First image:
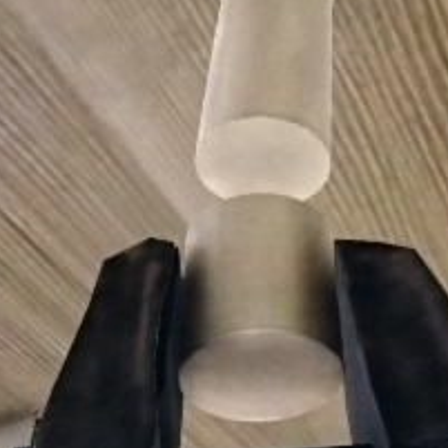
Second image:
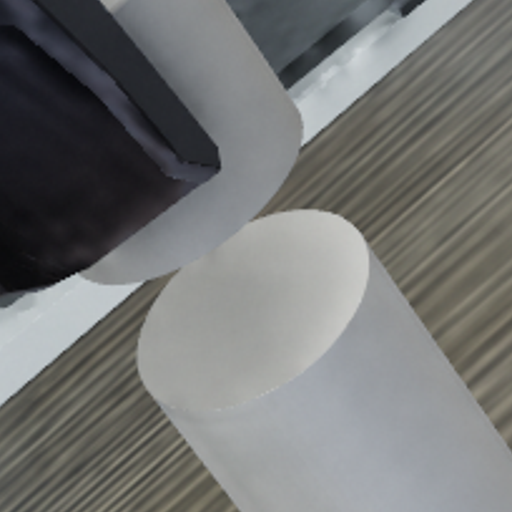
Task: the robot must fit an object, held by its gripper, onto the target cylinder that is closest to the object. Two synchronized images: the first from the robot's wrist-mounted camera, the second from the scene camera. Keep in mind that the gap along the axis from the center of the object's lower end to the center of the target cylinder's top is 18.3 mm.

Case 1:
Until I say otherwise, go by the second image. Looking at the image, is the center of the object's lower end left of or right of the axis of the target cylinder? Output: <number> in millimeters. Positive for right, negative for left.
+1.8

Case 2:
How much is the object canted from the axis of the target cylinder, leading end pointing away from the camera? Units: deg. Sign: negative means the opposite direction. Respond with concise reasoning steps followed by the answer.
If it were straight, the object would be seen about 56° from end-on
It's seen about 60° from end-on
Its tail end leans 60 - 56 = 4° away from the camera, so its leading end points towards the camera
So: -4
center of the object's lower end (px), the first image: (259, 241)
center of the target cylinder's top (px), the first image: (263, 165)
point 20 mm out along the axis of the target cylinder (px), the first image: (257, 243)
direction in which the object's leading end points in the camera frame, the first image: [-0.09, -0.63, 0.77]
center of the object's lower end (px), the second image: (183, 186)
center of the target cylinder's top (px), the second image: (251, 308)
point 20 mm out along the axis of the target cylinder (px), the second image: (161, 184)
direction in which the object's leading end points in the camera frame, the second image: [0.53, 0.70, 0.49]
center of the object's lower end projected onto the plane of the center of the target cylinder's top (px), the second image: (264, 298)
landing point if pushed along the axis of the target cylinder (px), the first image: (265, 171)

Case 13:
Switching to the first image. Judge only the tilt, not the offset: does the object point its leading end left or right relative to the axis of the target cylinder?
left

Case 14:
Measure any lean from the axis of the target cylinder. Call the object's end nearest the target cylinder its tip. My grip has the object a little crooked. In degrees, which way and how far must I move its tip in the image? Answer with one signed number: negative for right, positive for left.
-4°
